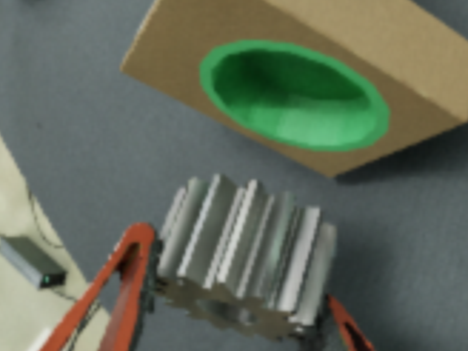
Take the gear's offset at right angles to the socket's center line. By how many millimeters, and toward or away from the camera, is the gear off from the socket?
11.0 mm away from the camera.

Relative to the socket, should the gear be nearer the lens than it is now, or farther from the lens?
Nearer

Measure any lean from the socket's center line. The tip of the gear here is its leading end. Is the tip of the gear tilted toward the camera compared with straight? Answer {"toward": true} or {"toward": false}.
{"toward": false}

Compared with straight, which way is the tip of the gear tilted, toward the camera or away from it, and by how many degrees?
Away from the camera, 8°

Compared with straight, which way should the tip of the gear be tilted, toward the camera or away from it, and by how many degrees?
Toward the camera, 8°
